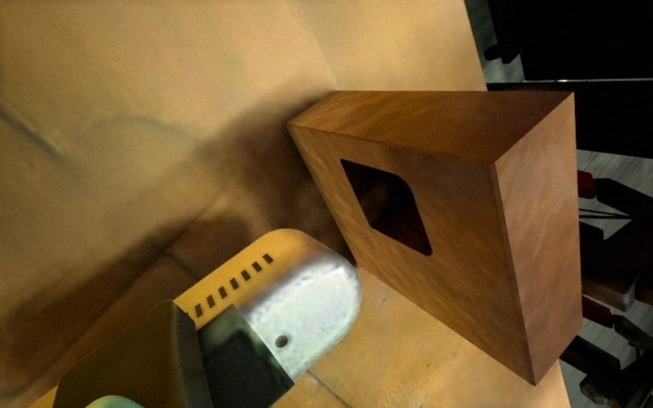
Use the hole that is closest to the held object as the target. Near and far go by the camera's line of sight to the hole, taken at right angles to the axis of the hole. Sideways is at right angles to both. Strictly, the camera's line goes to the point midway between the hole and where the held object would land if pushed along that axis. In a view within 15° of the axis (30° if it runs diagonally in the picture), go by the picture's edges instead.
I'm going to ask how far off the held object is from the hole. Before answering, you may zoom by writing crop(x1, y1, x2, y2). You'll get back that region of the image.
crop(140, 28, 520, 408)
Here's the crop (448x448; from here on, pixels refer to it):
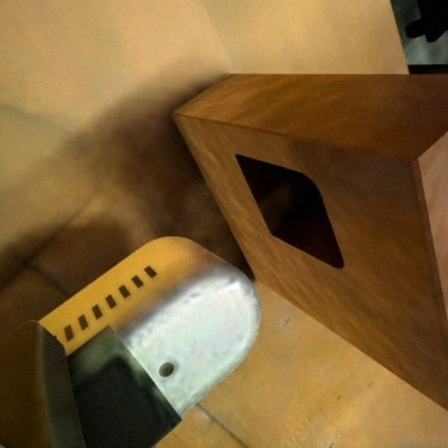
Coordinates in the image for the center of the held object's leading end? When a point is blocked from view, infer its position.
x=230, y=269
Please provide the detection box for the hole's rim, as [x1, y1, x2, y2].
[233, 152, 348, 275]
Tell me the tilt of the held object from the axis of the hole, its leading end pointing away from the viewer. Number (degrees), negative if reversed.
0
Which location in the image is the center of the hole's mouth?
x=288, y=211
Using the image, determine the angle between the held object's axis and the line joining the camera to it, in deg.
78°
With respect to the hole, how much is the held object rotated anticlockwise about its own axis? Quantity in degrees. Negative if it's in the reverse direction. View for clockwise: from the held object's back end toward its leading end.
8
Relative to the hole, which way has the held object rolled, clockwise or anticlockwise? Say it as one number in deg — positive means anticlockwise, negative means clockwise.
8
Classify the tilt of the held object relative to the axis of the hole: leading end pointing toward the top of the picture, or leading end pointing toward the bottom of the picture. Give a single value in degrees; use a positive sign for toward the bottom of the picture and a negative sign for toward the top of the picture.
1
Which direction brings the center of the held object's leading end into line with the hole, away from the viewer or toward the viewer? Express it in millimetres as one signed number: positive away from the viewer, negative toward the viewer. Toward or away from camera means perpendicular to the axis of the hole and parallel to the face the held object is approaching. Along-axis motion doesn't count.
-1.8
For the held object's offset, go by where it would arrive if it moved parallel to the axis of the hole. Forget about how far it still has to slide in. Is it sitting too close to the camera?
No
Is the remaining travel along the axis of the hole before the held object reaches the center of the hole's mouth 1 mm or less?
no
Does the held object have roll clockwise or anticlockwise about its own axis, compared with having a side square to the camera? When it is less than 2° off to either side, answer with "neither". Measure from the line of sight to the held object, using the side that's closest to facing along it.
clockwise
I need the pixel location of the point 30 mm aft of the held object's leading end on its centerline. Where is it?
x=109, y=366
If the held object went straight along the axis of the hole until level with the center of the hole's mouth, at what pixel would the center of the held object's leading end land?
x=290, y=218
